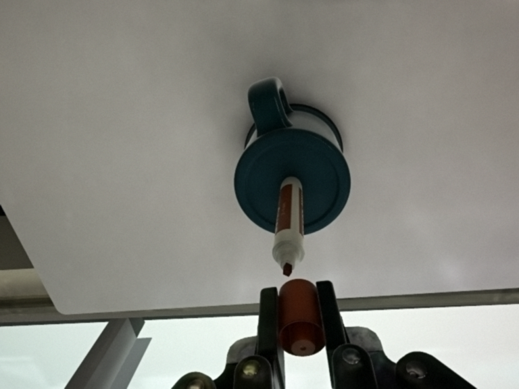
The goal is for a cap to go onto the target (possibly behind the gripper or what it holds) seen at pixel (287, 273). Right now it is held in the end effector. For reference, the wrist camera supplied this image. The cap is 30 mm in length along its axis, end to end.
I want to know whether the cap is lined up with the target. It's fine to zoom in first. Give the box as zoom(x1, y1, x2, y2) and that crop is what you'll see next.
zoom(230, 250, 330, 350)
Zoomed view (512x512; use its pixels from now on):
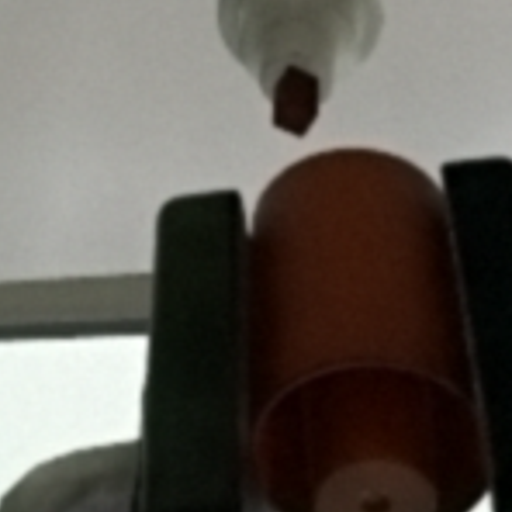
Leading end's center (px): (352, 228)
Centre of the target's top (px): (295, 120)
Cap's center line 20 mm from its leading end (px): (366, 397)
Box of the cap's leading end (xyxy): [250, 145, 454, 307]
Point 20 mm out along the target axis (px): (288, 263)
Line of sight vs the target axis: 38°
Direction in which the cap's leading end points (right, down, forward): [0.05, -0.40, 0.92]
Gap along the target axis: 0.0159 m
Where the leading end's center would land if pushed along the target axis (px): (352, 116)
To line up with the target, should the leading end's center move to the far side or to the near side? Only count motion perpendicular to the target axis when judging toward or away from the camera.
Far side
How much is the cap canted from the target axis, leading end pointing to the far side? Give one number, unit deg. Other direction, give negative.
1
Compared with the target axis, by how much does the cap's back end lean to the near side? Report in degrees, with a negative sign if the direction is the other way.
1
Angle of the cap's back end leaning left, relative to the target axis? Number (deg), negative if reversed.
-3
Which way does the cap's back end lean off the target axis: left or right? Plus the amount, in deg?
3° right
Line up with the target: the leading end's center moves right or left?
Left
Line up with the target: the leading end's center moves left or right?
Left
